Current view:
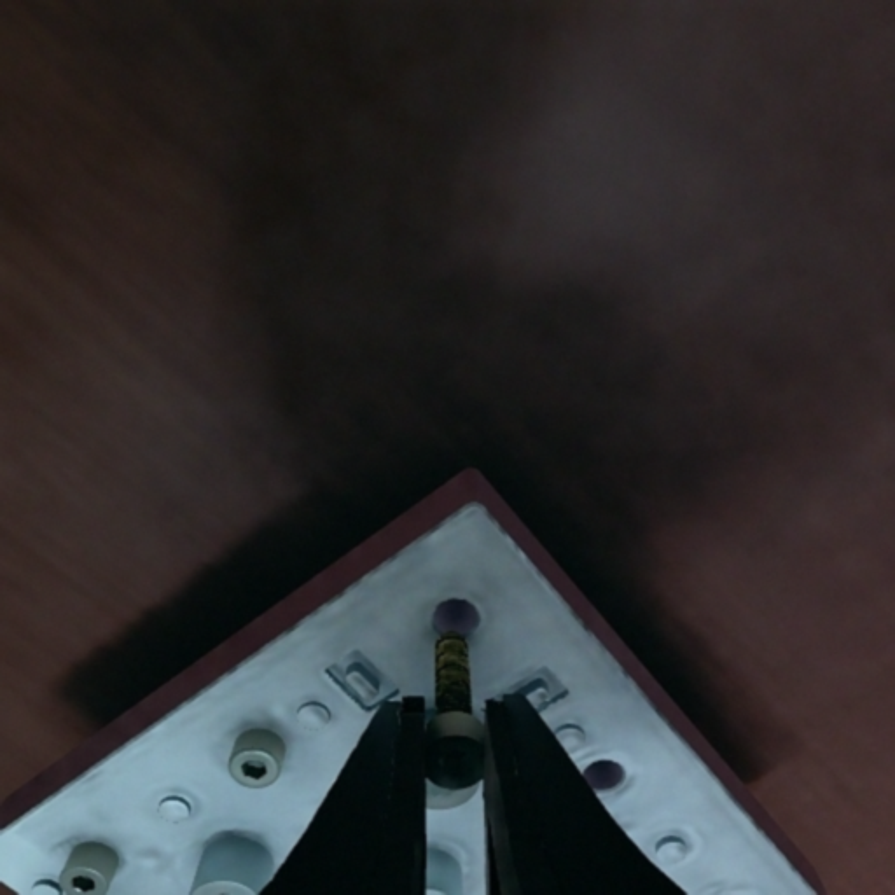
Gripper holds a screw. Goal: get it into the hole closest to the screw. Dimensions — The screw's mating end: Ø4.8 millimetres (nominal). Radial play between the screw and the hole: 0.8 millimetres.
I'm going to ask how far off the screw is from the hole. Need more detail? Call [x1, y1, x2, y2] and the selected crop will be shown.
[320, 510, 620, 810]
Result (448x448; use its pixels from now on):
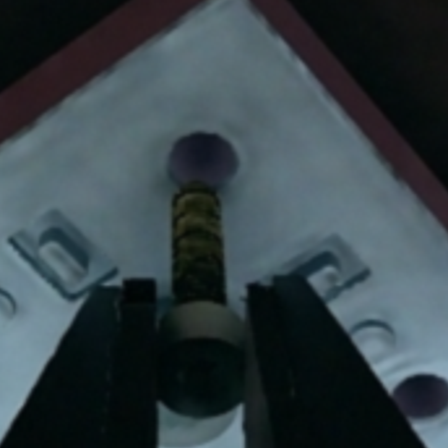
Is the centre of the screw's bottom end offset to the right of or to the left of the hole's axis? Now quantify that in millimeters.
left, 1 mm
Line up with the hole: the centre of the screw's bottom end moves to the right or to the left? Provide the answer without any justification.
right
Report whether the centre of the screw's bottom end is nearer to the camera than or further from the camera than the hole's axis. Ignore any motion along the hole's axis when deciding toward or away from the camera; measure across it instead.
further
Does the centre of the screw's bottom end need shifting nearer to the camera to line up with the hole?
yes
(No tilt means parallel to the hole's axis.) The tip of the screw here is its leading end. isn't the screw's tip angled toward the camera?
no
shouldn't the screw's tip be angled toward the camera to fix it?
yes
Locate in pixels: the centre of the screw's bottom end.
[195, 195]
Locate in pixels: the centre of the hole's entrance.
[201, 162]
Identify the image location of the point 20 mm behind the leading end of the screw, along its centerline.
[200, 338]
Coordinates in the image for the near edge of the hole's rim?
[201, 133]
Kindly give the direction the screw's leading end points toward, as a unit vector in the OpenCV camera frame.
[-0.02, -0.35, 0.94]
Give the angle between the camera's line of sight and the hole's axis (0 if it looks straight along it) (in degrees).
35.6 deg
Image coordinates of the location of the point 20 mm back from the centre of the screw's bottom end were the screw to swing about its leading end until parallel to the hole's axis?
[198, 346]
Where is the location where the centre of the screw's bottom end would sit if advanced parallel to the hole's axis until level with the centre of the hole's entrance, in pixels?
[195, 191]
